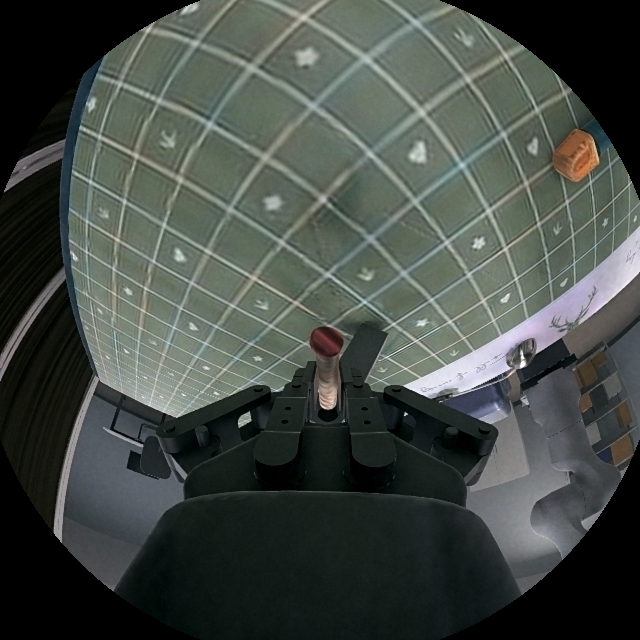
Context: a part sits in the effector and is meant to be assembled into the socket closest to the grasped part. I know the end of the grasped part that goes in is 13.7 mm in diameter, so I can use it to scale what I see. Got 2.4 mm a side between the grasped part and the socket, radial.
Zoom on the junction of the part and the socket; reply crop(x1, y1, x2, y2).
crop(270, 360, 370, 460)
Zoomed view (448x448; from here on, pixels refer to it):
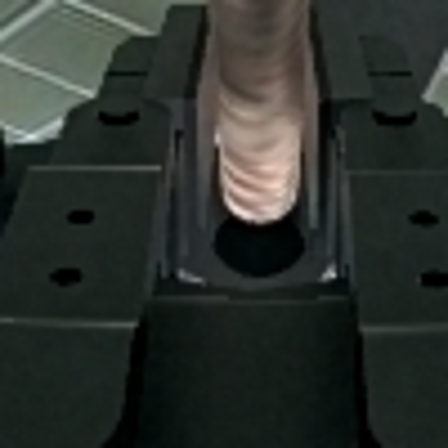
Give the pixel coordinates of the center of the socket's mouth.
[259, 231]
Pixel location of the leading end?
[260, 189]
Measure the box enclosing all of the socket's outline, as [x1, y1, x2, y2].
[210, 187, 308, 277]
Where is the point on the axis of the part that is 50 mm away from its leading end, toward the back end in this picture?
[259, 46]
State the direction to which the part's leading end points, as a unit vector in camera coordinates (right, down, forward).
[0.03, 0.70, 0.71]
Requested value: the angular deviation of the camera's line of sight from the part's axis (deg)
24 deg
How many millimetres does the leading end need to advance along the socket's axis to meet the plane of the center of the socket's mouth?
Hard to tell from this far: probably 1 to 22 mm. A closer look would help.
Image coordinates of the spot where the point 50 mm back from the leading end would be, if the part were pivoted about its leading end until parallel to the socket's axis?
[266, 60]
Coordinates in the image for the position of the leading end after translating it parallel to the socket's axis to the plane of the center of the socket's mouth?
[259, 205]
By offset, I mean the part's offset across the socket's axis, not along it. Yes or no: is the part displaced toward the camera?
No
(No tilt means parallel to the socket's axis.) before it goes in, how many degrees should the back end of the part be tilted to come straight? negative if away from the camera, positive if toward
+3°
